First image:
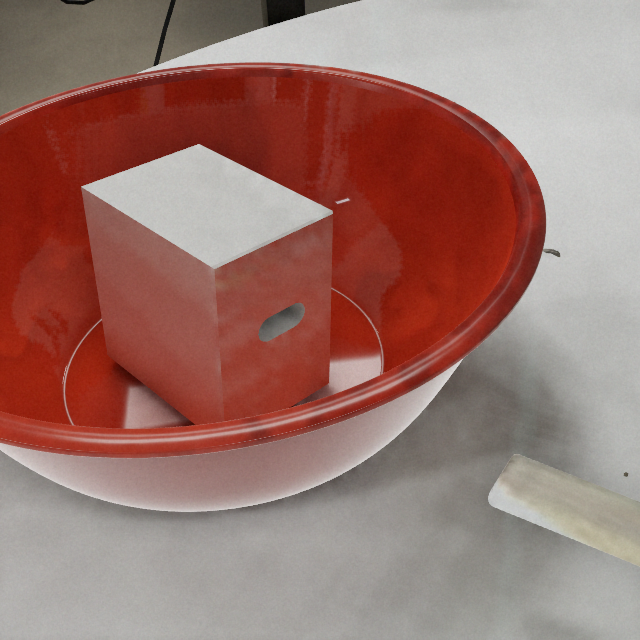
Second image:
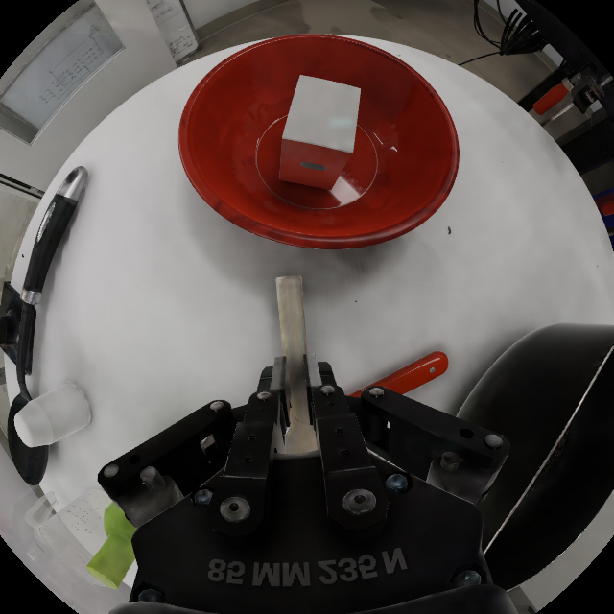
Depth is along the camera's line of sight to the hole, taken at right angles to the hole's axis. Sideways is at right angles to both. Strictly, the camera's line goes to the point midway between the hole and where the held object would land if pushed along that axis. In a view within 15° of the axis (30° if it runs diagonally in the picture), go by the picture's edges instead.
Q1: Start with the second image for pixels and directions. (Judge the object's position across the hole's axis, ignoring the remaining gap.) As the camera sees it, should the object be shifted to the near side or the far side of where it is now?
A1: the near side
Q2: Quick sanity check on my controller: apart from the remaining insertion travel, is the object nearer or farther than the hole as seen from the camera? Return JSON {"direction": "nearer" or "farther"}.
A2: {"direction": "farther"}
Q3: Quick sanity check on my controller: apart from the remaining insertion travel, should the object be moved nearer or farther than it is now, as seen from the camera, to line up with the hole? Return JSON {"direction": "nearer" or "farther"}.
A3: {"direction": "nearer"}
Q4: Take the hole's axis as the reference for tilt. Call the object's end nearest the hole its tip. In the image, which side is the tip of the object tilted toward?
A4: Left
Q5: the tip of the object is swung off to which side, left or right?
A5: left
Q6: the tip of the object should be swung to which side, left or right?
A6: right
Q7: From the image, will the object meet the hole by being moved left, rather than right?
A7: No
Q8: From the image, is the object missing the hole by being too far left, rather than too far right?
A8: Yes
